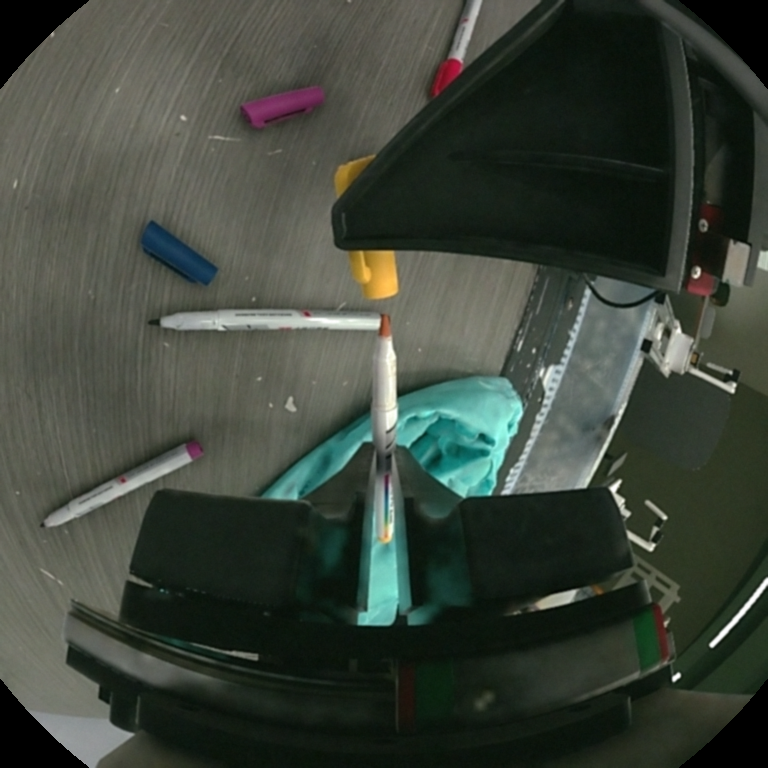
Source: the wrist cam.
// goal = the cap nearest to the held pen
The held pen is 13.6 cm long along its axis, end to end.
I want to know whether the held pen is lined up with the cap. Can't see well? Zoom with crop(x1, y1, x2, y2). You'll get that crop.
crop(330, 260, 490, 420)
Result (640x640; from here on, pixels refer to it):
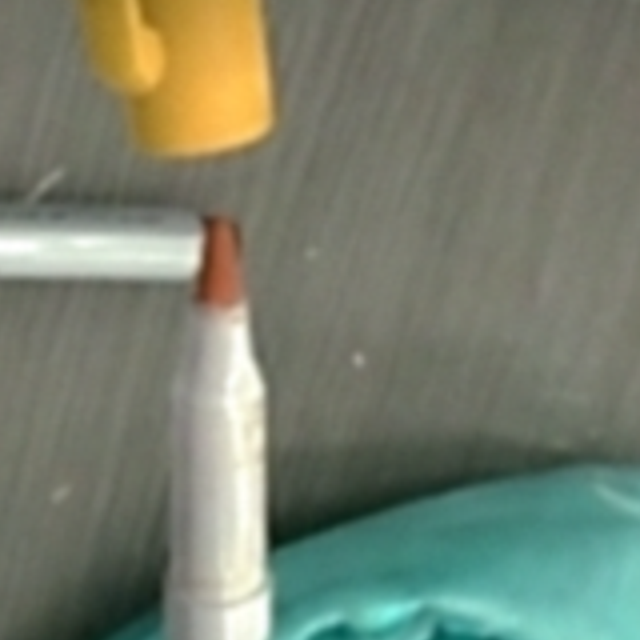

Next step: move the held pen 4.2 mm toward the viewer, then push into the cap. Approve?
No. Tilt the held pen's rear end 8° to the right and 2° toward the viewer, pivoting on its leading end. Then make that move, and guide it straight in.

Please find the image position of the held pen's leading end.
(218, 216)

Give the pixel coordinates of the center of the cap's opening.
(202, 132)

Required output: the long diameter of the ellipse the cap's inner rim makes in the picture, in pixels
120 px

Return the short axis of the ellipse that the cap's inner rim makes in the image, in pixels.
34 px

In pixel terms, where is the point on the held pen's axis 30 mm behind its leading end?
(217, 520)

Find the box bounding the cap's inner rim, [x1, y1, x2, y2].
[143, 114, 262, 152]

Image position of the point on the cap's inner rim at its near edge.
(205, 150)

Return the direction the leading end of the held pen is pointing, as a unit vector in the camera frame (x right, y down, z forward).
[0.00, -0.83, -0.56]

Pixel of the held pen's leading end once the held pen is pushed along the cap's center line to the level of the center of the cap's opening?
(203, 117)

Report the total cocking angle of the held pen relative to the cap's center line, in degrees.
8°
